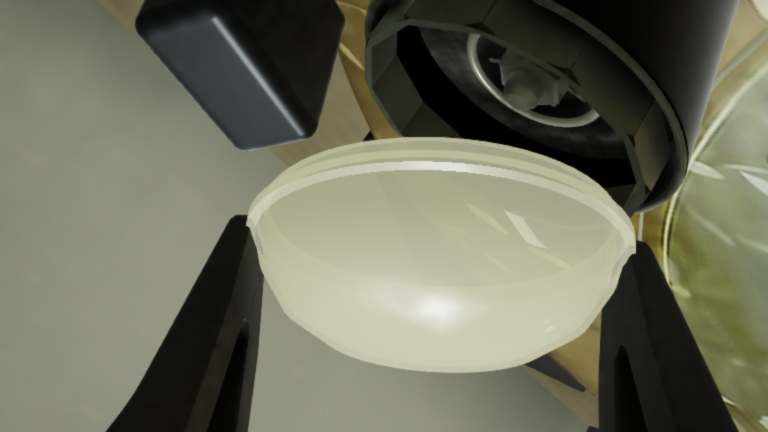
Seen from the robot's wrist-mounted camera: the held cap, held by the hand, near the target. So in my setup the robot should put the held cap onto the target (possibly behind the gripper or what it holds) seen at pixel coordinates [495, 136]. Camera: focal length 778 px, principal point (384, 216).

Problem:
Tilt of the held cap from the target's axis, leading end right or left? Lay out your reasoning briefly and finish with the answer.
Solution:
Leading end at (437, 228)
20 mm back along its center line: (431, 354)
If it were straight, that would be at (369, 336)
The difference has a component of 61.6 px right
At about 6.91 px/mm, that's 61.6 / 6.91 = 8.9 mm
Its back end leans asin(8.9 / 20) = 26° that way, so its leading end points left
Answer: Left
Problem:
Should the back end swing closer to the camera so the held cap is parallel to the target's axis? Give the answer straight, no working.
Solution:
No
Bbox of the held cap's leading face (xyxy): [263, 136, 620, 289]
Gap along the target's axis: 18.7 mm
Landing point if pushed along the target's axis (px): (496, 136)
